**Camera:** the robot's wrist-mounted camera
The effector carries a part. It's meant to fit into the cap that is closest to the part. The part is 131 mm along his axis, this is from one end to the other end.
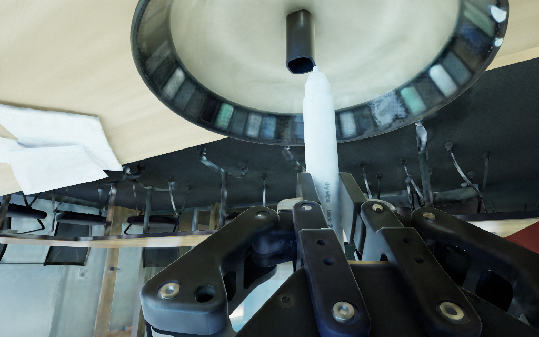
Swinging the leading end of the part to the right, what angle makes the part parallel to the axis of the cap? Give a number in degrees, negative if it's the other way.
1

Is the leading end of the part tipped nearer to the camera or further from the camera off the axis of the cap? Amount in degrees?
Further, 1°

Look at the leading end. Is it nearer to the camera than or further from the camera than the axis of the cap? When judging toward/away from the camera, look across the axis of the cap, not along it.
Further

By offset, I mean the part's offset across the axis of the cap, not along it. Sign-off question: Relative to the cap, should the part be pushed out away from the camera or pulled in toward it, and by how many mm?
In toward the camera, 1.9 mm

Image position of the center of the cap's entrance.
[300, 65]

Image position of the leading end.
[315, 66]

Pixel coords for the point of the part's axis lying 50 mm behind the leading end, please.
[320, 139]

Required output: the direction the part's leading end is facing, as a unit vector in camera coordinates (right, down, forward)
[0.00, -0.95, 0.32]

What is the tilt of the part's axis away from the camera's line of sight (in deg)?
54°

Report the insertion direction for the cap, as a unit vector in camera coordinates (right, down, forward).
[0.01, -0.96, 0.30]

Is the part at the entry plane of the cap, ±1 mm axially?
Yes

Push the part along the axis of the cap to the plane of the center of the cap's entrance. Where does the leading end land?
[315, 66]
